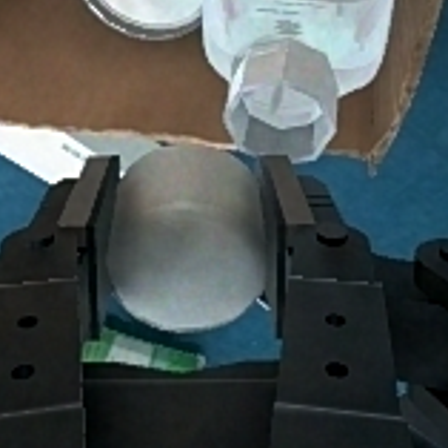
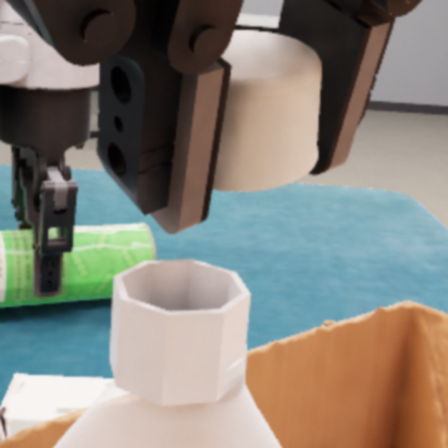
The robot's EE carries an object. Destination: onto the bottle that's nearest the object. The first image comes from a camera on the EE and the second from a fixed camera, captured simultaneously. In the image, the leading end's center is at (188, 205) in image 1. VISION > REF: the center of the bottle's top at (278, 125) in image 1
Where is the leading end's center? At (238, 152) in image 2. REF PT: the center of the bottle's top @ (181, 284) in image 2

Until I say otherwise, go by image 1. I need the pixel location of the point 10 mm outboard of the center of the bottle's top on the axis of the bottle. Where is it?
(273, 153)
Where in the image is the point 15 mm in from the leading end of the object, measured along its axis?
(187, 253)
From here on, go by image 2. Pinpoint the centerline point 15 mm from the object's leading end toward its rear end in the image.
(239, 84)
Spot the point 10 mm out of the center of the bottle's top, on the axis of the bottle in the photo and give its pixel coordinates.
(185, 234)
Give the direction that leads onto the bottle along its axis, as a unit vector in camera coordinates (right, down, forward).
[-0.08, 0.97, 0.22]
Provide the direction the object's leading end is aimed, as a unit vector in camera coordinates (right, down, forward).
[0.00, 0.89, 0.45]
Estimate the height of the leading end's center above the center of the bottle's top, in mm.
23.1
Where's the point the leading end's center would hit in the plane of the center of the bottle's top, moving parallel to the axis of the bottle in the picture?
(228, 258)
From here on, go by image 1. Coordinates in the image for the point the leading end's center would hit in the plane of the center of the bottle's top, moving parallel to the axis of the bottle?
(209, 137)
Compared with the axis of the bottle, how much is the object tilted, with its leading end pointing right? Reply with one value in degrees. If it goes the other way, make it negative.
-11
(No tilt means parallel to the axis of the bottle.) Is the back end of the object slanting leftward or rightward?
It slants rightward.
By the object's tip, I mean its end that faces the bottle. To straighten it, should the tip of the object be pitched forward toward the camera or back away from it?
The tip should be pitched forward toward the camera.
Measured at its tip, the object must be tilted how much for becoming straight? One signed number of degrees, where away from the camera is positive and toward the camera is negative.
-10°
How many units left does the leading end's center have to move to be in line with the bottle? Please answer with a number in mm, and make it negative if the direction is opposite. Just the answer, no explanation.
-15.3
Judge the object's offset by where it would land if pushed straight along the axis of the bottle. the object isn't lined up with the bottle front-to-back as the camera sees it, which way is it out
back, away from the camera
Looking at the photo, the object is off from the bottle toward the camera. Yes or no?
No
